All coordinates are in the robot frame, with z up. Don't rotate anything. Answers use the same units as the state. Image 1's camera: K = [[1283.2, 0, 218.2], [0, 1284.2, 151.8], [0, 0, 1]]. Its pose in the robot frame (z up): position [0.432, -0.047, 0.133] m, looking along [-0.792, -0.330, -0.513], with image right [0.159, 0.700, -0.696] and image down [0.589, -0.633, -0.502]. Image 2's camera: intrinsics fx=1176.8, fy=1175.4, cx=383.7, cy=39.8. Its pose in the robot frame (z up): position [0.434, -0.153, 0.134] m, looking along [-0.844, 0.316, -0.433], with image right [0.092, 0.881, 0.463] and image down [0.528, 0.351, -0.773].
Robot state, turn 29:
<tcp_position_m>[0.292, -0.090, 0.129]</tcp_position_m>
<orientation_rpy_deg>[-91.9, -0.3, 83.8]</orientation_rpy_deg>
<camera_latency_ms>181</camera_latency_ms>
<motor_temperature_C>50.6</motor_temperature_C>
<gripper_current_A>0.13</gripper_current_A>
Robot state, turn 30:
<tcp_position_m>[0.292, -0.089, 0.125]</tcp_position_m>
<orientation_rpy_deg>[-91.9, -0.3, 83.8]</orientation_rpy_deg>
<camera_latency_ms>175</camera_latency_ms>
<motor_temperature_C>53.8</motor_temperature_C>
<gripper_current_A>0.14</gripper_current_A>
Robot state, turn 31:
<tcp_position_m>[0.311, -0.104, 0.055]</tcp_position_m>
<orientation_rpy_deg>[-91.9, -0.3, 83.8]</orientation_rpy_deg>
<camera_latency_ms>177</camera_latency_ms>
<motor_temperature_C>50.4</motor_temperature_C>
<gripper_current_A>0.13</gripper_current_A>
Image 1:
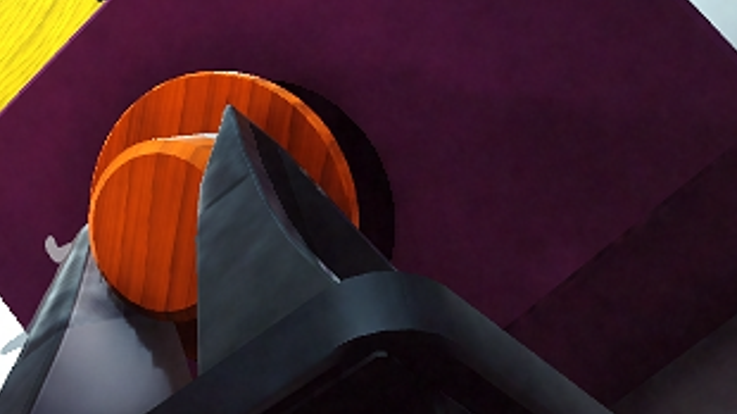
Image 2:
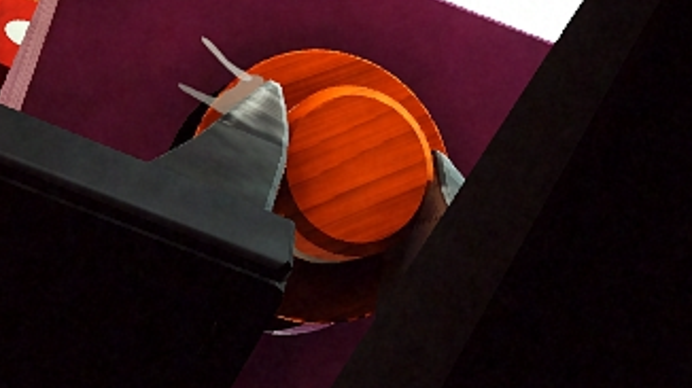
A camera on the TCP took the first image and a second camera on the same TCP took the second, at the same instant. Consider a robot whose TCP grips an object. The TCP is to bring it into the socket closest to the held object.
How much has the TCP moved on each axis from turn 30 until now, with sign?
[0.019, -0.015, -0.070]

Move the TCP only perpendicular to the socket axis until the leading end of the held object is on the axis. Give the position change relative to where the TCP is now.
[0.001, 0.000, -0.001]

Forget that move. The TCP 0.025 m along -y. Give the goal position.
[0.311, -0.129, 0.055]
